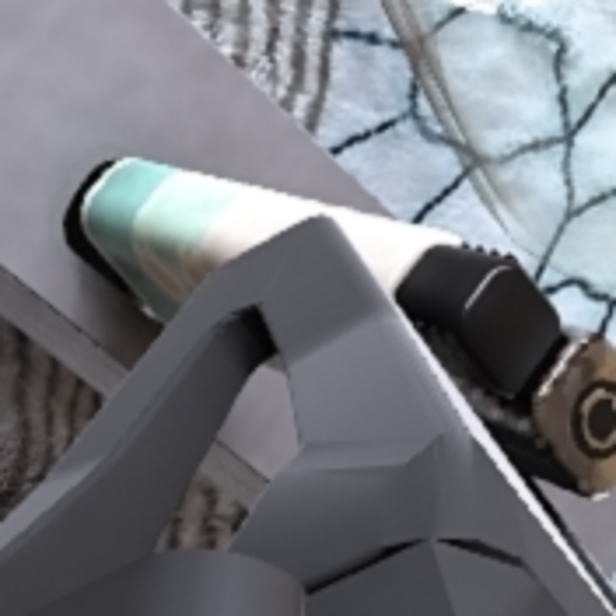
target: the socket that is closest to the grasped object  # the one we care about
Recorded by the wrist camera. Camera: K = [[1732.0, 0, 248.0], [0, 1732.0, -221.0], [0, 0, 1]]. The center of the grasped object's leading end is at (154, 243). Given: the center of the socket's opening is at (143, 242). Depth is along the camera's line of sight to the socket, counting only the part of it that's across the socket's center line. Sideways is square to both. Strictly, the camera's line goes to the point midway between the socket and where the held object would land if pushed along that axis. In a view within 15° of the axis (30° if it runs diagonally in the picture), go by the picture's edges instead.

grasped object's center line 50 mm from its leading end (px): (372, 314)
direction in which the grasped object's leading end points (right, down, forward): [-0.49, 0.09, 0.87]
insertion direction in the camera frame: [-0.57, 0.04, 0.82]
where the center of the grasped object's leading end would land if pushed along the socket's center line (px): (146, 240)

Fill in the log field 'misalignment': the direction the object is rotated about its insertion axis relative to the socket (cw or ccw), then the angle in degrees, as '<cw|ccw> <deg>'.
cw 9

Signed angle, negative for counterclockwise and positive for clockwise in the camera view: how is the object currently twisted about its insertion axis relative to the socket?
9°

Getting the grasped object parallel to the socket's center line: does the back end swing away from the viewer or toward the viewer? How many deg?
away, 6°

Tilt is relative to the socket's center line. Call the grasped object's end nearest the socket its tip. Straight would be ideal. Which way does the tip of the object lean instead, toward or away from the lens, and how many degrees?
Away from the lens, 6°

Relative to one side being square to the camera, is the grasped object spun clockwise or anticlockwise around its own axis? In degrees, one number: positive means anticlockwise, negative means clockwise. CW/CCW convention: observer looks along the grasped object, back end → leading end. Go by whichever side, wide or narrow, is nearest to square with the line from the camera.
-27

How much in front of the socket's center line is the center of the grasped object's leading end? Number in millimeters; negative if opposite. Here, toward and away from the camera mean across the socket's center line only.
-0.4

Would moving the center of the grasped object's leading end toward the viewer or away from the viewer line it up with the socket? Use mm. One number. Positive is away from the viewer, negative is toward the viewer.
-0.4
